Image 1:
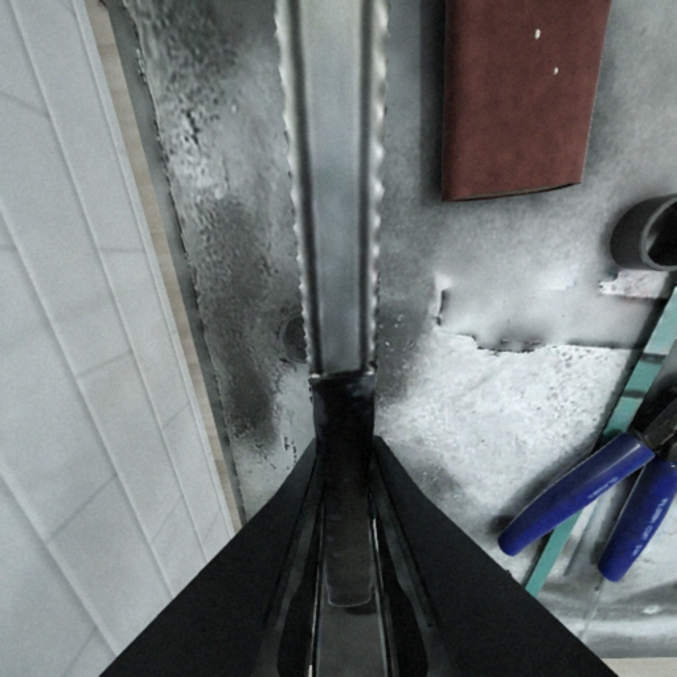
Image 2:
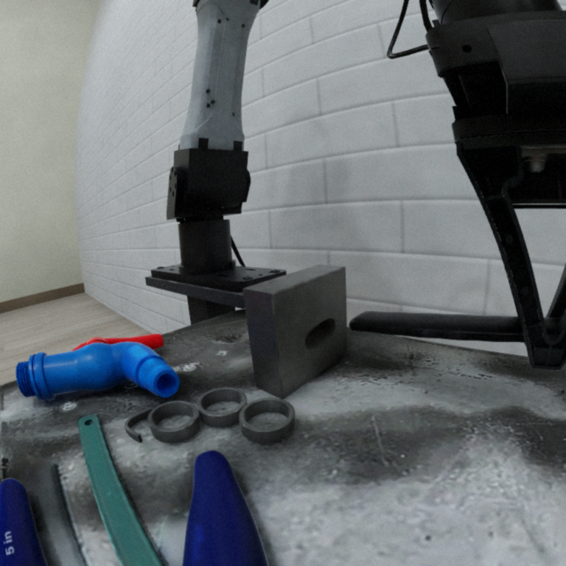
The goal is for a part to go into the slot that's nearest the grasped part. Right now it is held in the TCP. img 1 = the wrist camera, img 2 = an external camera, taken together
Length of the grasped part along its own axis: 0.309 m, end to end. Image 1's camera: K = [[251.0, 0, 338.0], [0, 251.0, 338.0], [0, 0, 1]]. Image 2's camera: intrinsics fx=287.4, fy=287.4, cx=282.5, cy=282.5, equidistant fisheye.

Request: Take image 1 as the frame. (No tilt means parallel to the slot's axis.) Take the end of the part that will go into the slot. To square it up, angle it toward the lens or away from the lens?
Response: Toward the lens

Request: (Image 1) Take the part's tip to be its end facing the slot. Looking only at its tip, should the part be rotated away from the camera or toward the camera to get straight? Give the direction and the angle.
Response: Toward the camera, 6°

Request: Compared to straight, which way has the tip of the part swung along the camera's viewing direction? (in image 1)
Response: Away from the camera

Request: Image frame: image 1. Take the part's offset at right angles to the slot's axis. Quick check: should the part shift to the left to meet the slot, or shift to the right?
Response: It should shift to the right.

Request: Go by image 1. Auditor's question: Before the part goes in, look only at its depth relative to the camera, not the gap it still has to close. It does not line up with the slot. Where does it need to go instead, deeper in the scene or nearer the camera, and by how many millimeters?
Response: Deeper in the scene, 7.9 mm
